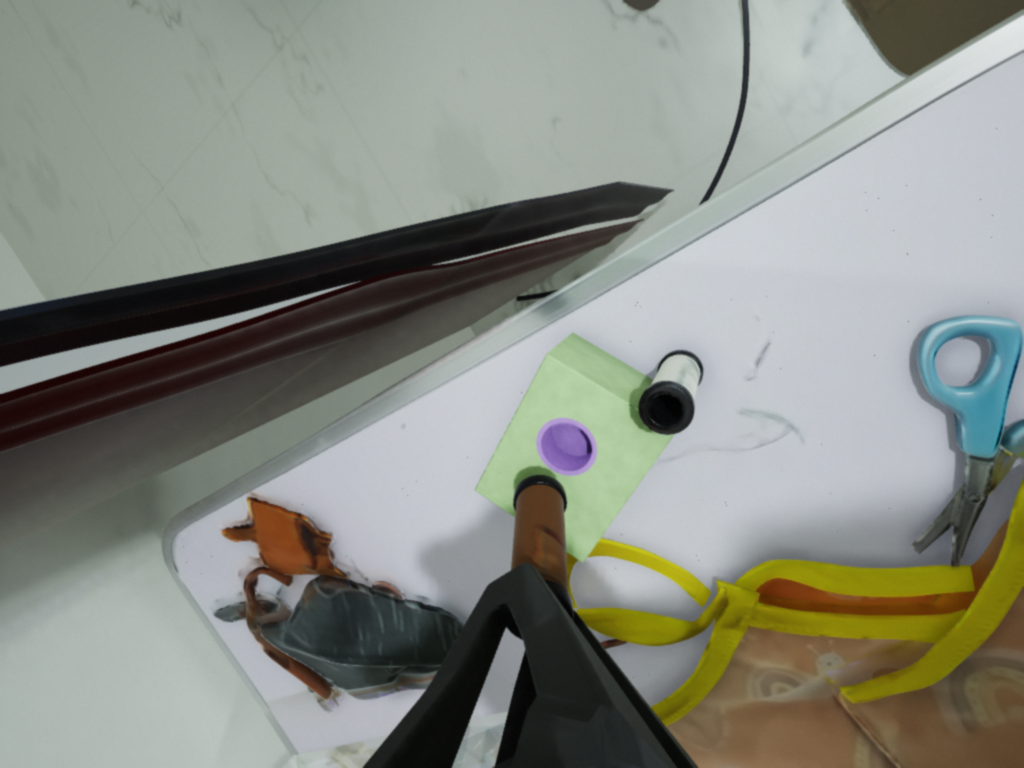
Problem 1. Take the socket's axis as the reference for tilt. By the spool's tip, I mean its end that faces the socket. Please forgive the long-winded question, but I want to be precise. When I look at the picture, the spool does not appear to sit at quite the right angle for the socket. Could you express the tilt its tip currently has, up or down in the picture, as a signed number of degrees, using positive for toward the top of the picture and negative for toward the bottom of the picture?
+4°

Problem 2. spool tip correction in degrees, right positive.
19

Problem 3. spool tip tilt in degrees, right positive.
-19

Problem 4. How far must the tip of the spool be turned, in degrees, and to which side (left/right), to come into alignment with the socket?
19 degrees, right

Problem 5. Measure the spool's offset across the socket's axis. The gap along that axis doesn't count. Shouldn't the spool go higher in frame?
Yes
